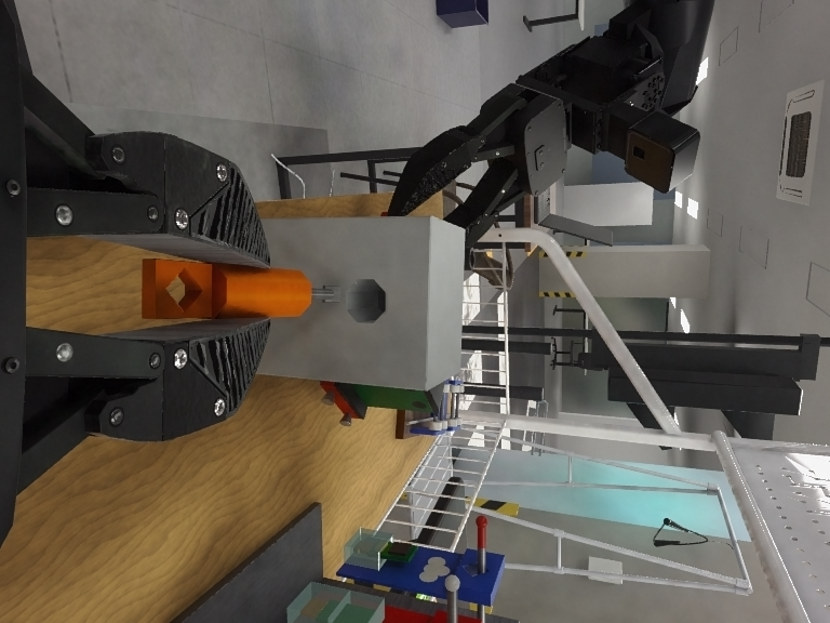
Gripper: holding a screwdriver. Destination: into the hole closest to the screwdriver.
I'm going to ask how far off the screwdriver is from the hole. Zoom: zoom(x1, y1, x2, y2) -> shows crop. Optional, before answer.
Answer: zoom(210, 180, 440, 410)
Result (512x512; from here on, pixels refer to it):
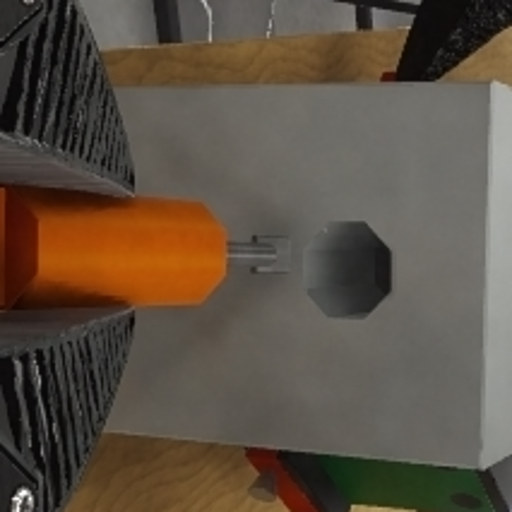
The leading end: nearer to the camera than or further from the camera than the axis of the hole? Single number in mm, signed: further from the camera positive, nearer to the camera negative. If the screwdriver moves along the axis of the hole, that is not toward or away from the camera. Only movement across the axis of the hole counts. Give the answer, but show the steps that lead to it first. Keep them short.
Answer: Leading end at (287, 255), hole at (346, 270)
Gap along the axis ≈ 5.2 mm
Pushed straight in, it lands at (298, 255)
Its miss has a component of 46.8 px further from the camera
Scale that way ≈ 4.12 px/mm
Offset = 46.8 / 4.12 = 11.4 mm
Final answer: 11.4
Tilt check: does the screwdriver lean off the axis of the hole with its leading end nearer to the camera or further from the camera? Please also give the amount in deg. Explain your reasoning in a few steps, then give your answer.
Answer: Leading end at (287, 255)
50 mm back along its center line: (136, 251)
If it were straight, that would be at (153, 258)
The difference has a component of 16.7 px further from the camera
At about 4.81 px/mm, that's 16.7 / 4.81 = 3.5 mm
Its rear end leans asin(3.5 / 50) = 4° that way, so its leading end points nearer to the camera
Final answer: nearer, 4°
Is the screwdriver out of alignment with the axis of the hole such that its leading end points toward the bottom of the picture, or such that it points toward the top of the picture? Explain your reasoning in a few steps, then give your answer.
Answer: Leading end at (287, 255)
50 mm back along its center line: (136, 251)
If it were straight, that would be at (153, 258)
The difference has a component of 8.6 px toward the top of the picture
At about 5.66 px/mm, that's 8.6 / 5.66 = 1.5 mm
Its rear end leans asin(1.5 / 50) = 2° that way, so its leading end points toward the bottom of the picture
Final answer: down
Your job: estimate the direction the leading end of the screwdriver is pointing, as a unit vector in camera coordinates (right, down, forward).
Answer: [0.41, -0.01, 0.91]
